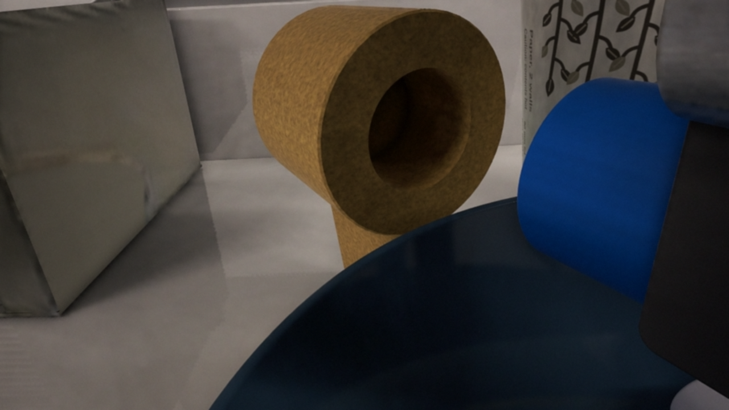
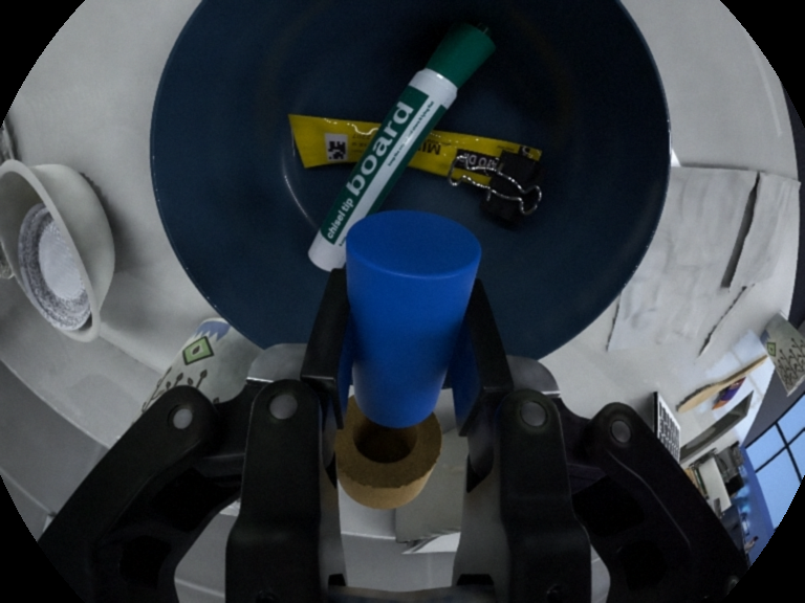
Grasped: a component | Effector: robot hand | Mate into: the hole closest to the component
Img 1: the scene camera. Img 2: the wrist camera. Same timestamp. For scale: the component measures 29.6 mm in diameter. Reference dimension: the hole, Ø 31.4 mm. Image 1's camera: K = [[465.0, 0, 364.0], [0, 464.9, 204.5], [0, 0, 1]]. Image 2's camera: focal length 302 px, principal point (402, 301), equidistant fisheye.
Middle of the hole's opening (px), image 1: (422, 132)
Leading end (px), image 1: (580, 170)
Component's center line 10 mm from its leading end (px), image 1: (640, 189)
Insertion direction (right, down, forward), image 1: [-0.50, -0.36, 0.79]
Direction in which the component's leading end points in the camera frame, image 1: [-0.50, -0.33, 0.80]
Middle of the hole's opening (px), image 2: (384, 433)
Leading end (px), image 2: (396, 391)
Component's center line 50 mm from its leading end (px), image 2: (409, 275)
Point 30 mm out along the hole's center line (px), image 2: (387, 402)
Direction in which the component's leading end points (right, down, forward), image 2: [-0.08, 0.76, 0.65]
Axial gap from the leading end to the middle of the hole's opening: 46.8 mm
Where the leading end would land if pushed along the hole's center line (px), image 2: (389, 444)
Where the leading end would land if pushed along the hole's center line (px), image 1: (414, 112)
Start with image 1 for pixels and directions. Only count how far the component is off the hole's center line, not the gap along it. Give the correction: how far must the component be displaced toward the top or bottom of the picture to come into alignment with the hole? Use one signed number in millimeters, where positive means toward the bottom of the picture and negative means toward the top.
+3.9 mm
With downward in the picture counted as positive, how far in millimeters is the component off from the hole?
-3.9 mm
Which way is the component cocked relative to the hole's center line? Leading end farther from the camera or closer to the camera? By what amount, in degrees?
Farther, 0.7°
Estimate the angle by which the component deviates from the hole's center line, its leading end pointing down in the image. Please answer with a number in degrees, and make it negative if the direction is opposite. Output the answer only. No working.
1.6
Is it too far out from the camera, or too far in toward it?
Too far in toward the camera, 4.8 mm.
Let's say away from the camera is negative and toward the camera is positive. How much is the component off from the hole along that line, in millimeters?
+4.8 mm
